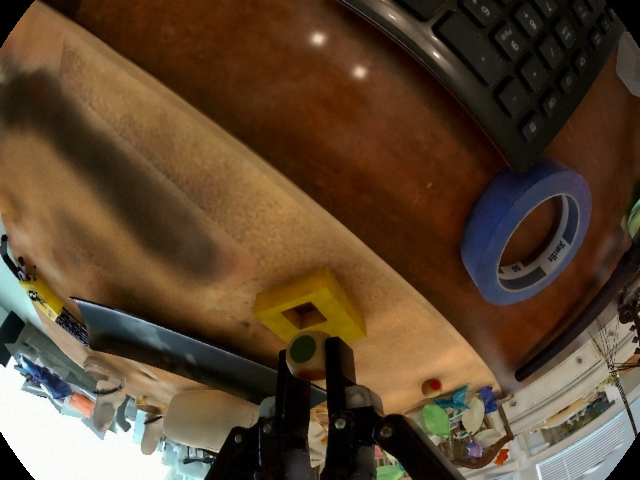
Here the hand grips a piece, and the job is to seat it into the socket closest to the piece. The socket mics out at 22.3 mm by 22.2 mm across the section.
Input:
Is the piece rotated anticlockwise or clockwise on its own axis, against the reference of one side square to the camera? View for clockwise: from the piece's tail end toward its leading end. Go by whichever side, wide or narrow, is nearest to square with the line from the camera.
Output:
Anticlockwise
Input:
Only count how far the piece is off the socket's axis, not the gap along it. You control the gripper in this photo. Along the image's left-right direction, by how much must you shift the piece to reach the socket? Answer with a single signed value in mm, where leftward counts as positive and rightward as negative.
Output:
+5.5 mm
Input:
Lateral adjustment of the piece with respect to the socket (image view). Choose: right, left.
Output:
Left
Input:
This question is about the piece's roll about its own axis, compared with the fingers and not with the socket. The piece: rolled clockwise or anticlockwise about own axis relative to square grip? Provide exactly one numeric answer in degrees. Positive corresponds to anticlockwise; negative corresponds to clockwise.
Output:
-1
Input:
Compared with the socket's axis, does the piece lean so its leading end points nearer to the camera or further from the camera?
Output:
Nearer
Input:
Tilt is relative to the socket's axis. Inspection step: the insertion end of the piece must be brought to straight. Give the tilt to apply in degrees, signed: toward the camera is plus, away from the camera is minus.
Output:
-4°
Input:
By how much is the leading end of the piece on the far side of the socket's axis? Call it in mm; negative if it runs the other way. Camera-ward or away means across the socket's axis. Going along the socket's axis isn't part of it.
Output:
-10.6
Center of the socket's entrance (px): (304, 316)
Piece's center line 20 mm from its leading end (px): (312, 373)
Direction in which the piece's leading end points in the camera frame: [-0.01, -0.64, 0.76]
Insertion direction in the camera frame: [-0.01, -0.58, 0.81]
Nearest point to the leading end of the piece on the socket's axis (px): (303, 348)
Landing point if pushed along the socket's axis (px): (313, 306)
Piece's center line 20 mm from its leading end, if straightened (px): (313, 371)
